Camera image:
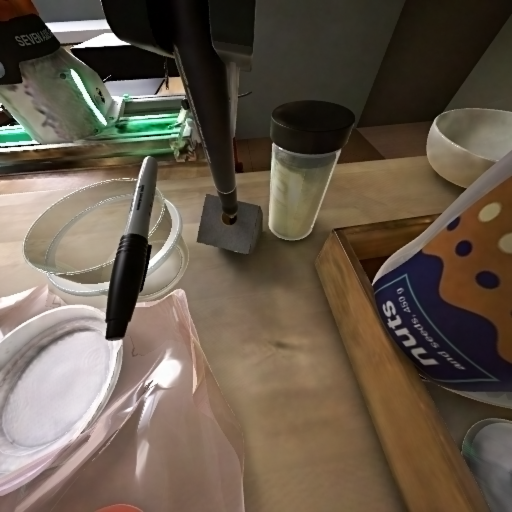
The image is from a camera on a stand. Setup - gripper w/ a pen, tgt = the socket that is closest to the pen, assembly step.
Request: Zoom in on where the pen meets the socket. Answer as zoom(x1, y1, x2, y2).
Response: zoom(180, 160, 280, 260)
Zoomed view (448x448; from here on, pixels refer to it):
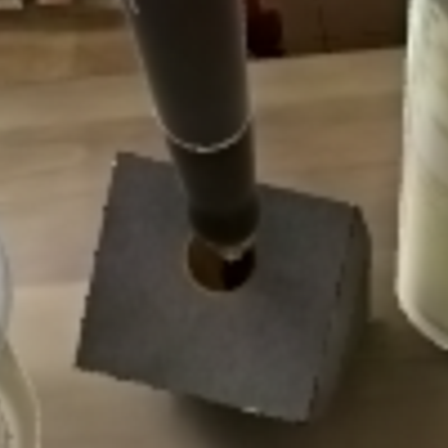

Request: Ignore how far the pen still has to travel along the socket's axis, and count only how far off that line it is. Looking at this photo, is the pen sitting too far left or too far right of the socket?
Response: It's sitting too far right.

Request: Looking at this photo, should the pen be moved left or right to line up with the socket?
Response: It should be moved left.

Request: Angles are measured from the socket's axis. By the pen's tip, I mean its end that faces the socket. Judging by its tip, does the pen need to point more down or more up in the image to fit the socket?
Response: up

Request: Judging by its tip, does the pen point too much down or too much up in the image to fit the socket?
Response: down

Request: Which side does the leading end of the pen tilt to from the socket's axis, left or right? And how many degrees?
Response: 9 degrees left

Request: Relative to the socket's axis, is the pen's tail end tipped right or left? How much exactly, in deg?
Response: 9 degrees right
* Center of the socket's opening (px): [220, 257]
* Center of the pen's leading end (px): [232, 253]
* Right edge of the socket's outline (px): [254, 257]
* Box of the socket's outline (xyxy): [187, 222, 254, 292]
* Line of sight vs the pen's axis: 19 degrees
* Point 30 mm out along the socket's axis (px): [170, 232]
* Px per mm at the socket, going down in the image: 5.6
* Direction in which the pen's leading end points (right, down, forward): [-0.07, 0.11, 0.99]
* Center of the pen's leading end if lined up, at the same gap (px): [220, 257]
